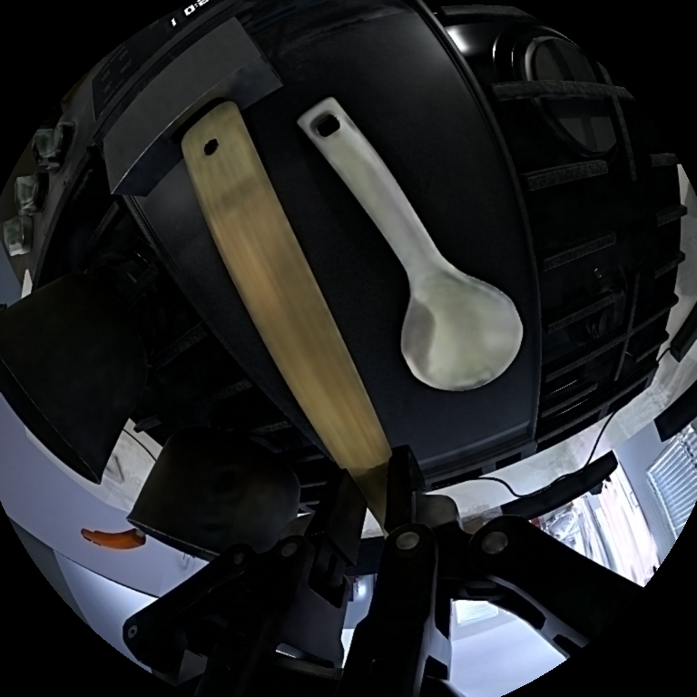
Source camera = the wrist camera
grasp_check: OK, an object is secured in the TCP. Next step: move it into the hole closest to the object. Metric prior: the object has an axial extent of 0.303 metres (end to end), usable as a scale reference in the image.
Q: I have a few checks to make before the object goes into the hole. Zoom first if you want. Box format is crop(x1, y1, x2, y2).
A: crop(120, 70, 410, 360)
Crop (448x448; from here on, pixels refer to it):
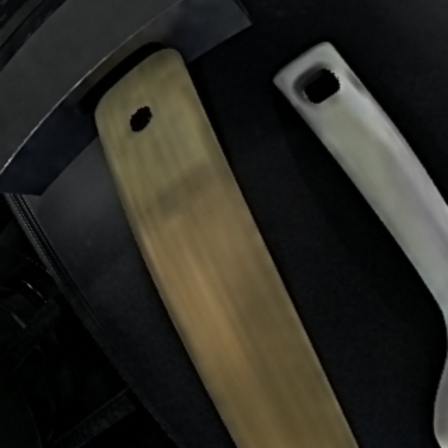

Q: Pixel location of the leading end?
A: (132, 78)

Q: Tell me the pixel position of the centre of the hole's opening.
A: (116, 78)

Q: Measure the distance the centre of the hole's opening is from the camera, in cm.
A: 11.7 cm

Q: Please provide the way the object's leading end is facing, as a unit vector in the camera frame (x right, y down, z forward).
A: [-0.43, -0.89, -0.18]

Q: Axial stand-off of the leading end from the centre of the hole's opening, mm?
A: 2 mm

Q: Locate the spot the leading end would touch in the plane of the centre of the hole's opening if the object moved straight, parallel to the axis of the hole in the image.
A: (130, 72)

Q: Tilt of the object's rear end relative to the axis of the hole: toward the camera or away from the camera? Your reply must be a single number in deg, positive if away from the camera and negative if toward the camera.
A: -4

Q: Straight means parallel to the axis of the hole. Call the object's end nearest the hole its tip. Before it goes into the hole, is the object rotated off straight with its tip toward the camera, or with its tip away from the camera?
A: It's rotated with its tip away from the camera.

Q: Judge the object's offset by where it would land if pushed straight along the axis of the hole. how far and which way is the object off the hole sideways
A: 4 mm right

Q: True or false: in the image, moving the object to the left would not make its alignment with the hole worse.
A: True
